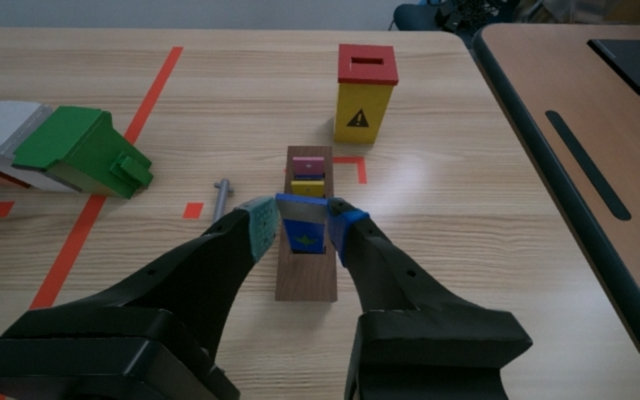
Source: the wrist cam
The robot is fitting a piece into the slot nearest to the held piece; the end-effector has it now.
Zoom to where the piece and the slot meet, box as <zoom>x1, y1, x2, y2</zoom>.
<zoom>260, 170, 360, 270</zoom>
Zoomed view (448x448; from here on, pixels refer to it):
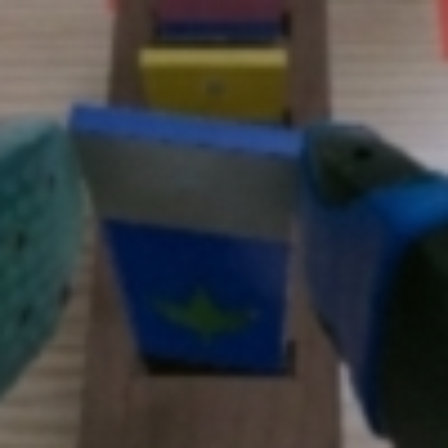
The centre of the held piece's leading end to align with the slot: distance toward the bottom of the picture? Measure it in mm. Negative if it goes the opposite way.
0
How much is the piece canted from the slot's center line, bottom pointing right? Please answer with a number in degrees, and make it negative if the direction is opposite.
0
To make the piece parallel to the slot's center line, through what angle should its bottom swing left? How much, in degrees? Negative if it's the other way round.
0
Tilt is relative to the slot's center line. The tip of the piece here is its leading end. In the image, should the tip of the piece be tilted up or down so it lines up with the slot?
up
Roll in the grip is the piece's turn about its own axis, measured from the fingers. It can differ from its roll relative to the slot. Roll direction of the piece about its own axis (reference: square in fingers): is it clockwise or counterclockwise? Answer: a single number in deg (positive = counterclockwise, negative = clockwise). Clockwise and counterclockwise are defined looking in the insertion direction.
-8
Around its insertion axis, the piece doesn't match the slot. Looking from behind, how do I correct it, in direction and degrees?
Counter-clockwise by 8°
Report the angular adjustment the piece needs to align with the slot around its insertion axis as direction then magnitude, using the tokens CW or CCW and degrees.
CCW 8
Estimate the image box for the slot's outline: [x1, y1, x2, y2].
[131, 342, 293, 378]
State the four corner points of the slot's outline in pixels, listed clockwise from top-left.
(133, 342), (292, 342), (293, 378), (131, 378)
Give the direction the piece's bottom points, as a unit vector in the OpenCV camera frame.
[-0.01, 0.52, 0.85]
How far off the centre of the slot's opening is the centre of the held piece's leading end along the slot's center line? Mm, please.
Unclear when looking along the axis: about 0 to 7 mm. A look from the side would help.
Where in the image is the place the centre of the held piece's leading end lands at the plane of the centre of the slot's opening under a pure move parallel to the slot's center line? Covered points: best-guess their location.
(211, 359)
